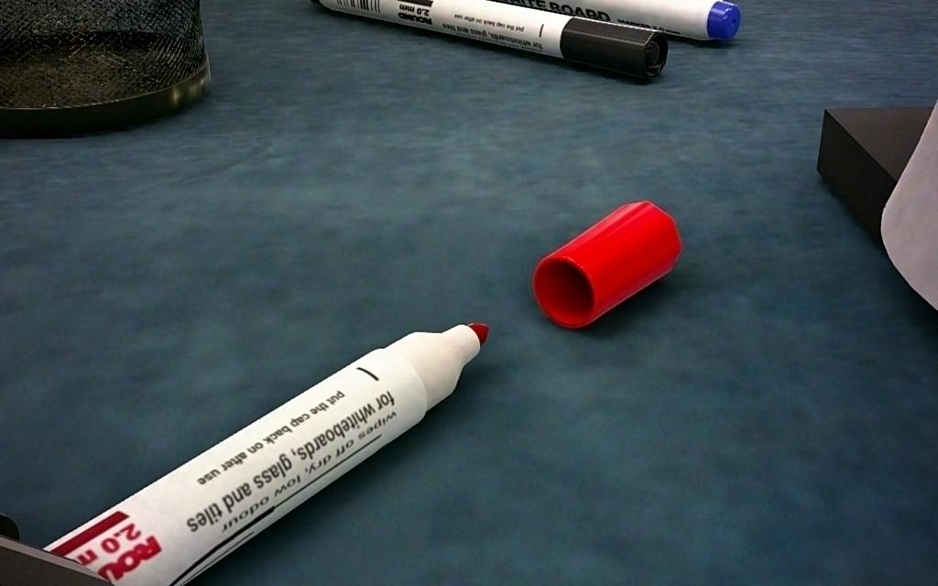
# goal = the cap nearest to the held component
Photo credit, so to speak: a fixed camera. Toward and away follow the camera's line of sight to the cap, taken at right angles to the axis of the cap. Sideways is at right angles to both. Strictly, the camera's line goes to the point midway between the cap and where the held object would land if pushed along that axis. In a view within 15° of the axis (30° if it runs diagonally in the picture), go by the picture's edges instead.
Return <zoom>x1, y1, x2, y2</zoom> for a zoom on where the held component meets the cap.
<zoom>350, 190, 620, 460</zoom>
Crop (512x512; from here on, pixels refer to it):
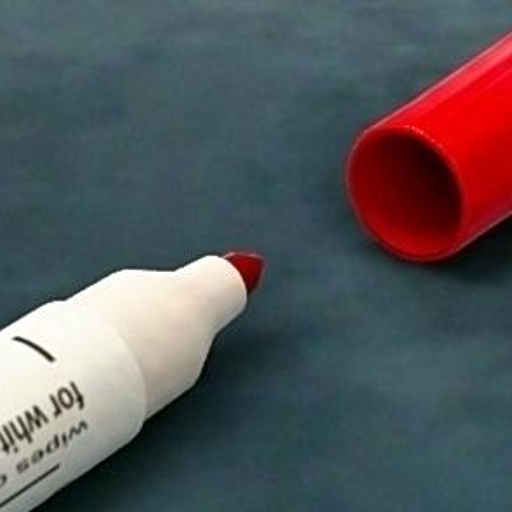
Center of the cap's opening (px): [406, 194]
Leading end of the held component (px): [257, 262]
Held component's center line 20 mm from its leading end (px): [128, 346]
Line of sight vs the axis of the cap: 41 deg
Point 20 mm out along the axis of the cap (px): [292, 270]
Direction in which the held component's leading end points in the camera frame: [0.60, -0.36, 0.71]
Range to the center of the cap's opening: 23.6 cm
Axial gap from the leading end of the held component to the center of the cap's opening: 18.5 mm
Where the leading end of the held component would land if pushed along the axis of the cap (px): [363, 193]
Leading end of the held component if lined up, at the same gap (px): [300, 264]
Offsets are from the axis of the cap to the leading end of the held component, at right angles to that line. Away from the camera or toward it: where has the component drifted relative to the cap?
Away from it
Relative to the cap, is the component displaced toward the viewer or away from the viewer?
Away from the viewer
